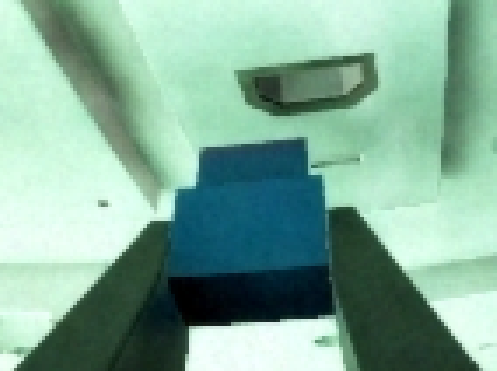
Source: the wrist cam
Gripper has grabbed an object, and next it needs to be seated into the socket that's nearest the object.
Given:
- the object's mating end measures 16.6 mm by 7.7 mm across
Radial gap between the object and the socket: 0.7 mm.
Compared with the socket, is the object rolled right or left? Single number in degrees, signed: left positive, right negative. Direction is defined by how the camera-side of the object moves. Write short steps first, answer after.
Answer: Across its leading end, its midline runs from [205, 165] to [309, 154]
Matched to the socket, that would run from [205, 165] to [309, 155]
So it's rolled about 1° left
=> 1

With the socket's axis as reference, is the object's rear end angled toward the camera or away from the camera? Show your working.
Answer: If it were straight, the object would be seen about 60° from end-on
It's seen about 43° from end-on
Its rear end leans 60 - 43 = 17° toward the camera, so its leading end points away from the camera
=> toward

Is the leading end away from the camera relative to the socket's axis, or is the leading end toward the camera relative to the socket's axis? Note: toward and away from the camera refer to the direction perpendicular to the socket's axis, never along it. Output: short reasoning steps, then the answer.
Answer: Leading end at [257, 160], socket at [309, 87]
Gap along the axis ≈ 16.1 mm
Pushed straight in, it lands at [254, 78]
Its miss has a component of 12.5 px toward the camera
Scale that way ≈ 3.4 px/mm
Offset = 12.5 / 3.4 = 3.7 mm
=> toward

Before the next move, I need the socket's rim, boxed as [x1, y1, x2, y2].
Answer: [255, 67, 360, 105]

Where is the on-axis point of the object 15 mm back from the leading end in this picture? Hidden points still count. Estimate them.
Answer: [255, 232]
